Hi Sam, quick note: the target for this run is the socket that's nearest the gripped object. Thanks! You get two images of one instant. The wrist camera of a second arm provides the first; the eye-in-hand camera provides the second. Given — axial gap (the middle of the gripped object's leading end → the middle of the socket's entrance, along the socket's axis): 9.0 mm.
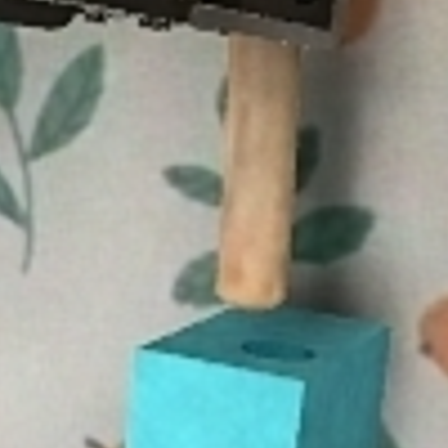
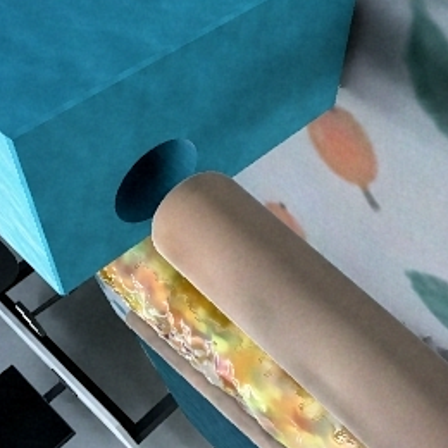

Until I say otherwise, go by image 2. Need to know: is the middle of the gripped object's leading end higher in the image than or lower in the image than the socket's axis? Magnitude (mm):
0.0 mm
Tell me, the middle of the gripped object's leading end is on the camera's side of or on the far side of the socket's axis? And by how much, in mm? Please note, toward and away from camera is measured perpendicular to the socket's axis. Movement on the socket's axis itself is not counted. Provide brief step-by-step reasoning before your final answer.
Image 2: leading end at (178, 199), socket at (157, 181)
Image 1: leading end at (250, 309), socket at (278, 351)
Let g be the gap along the axis, d the offset away from image 2's camera, and s the offset downward in image 2
s ≈ 0.0 mm
In image 2 it looks 4.1 mm out along the axis: 0.86 g + 0.5 d = 4.1
In image 1 it looks -7.3 mm across the axis (right is positive): 0.99 d + 0.11 s = -7.3
Solving: g = 9.1 mm, d = -7.4 mm
=> Camera's side, 7.4 mm
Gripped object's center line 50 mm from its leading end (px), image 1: (263, 84)
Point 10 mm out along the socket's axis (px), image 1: (283, 307)
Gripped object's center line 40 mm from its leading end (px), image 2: (370, 371)
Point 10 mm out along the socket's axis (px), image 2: (198, 217)
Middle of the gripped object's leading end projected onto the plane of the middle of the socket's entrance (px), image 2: (139, 165)
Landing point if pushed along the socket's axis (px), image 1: (246, 348)
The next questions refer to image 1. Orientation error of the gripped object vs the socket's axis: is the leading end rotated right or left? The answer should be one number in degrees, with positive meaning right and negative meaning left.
+1
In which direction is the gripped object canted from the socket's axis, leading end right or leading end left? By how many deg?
Right, 1°
